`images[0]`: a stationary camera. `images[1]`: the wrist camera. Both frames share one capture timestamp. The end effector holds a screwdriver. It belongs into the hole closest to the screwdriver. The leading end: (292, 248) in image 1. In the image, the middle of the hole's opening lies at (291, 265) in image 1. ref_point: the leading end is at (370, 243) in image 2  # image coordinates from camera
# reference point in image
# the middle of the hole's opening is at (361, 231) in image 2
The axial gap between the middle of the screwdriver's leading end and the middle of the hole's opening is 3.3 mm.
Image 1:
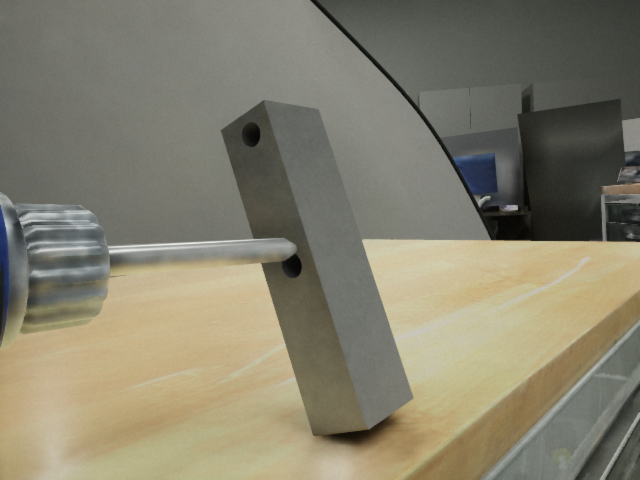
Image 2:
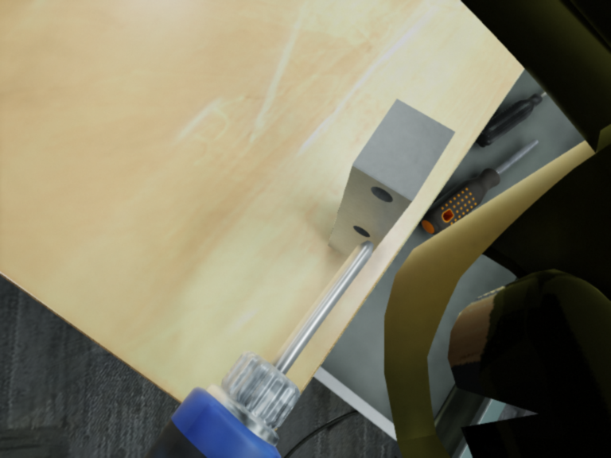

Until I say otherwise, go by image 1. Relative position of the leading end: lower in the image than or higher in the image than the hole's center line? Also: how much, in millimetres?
4.6 mm higher
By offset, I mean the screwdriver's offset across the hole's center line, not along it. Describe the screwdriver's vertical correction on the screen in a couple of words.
Move it down
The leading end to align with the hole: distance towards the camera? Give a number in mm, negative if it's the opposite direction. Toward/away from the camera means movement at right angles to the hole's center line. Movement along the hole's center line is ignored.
-4.5
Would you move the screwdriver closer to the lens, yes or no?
No
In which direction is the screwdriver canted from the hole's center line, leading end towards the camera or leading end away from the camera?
Towards
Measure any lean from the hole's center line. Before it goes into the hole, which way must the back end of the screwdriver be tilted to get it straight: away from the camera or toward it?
The back end must be tilted 5° toward the camera.
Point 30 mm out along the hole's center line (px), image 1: (211, 281)
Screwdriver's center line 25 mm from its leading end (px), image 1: (219, 253)
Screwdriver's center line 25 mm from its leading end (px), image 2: (331, 294)
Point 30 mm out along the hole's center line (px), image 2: (320, 296)
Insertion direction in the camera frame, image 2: [0.55, -0.80, 0.25]
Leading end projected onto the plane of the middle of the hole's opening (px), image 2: (374, 236)
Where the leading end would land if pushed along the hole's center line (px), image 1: (300, 247)
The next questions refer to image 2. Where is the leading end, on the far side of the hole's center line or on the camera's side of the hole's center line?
Camera's side
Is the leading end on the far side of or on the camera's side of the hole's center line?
Camera's side
